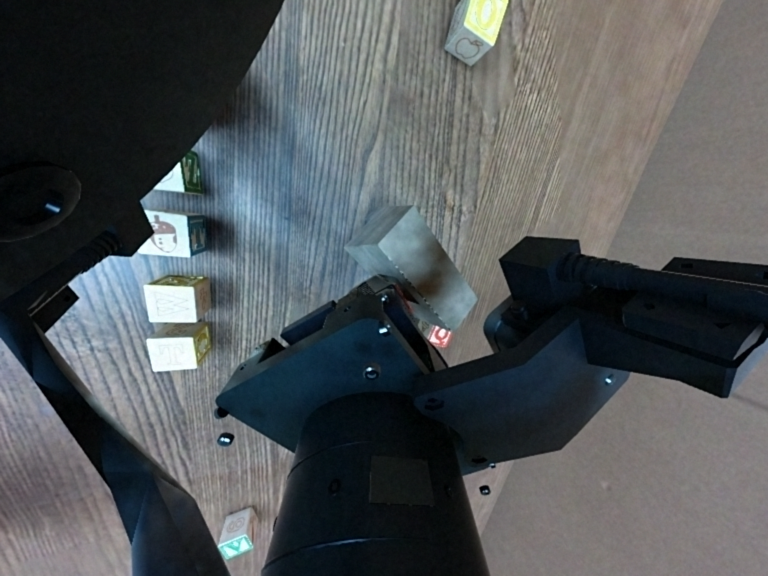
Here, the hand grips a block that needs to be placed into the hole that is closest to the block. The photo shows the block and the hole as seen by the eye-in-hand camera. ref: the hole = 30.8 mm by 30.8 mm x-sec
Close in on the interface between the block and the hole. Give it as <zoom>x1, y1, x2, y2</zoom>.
<zoom>360, 240, 460, 340</zoom>
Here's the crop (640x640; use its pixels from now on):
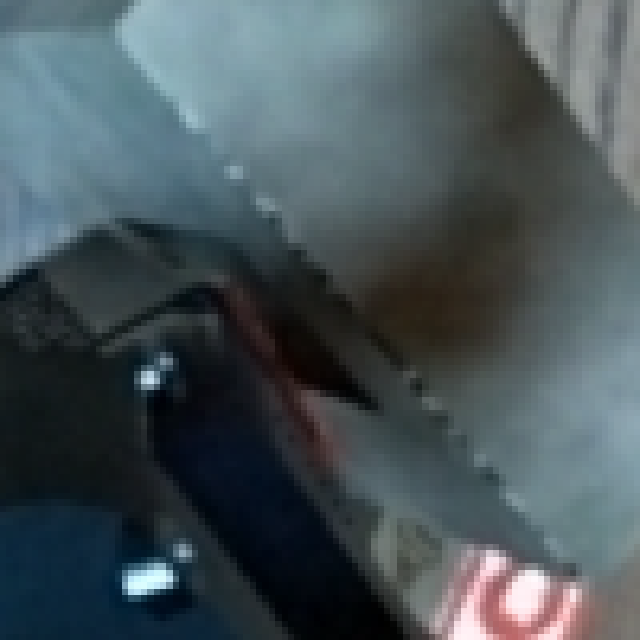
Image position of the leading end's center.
[220, 333]
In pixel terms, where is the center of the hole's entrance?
[240, 311]
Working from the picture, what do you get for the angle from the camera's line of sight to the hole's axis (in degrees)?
74.8
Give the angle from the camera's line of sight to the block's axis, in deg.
75.5
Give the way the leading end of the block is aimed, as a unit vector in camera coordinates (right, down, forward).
[0.73, -0.65, 0.23]
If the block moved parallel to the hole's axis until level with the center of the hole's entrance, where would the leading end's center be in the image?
[245, 304]
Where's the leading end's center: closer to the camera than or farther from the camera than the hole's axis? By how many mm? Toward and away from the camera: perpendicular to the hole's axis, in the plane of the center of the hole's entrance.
Can't tell exactly from this view: probably between 6 mm closer and 7 mm farther. A closer look or another angle would help.
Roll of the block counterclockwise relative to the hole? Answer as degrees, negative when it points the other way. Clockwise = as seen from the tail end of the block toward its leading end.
-7.5
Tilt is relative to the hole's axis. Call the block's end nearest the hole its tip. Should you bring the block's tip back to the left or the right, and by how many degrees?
The left, 7.5°
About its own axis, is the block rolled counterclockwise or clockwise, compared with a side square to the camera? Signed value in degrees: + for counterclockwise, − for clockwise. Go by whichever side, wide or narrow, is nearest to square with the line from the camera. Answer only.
-34.6
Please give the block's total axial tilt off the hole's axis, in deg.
7.5
